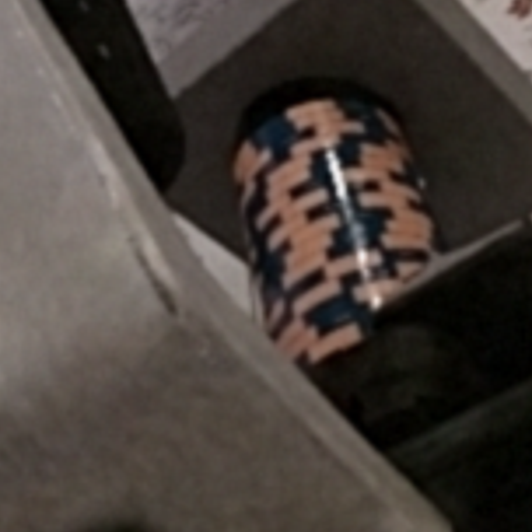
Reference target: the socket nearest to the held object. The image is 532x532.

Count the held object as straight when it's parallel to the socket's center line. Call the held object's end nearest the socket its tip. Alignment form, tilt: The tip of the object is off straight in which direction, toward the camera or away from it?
The tip is off straight by 5.9° toward the camera.
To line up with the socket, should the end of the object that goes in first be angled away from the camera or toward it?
away
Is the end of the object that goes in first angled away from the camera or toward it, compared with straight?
toward
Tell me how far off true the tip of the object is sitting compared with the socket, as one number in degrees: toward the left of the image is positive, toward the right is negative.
13.7°
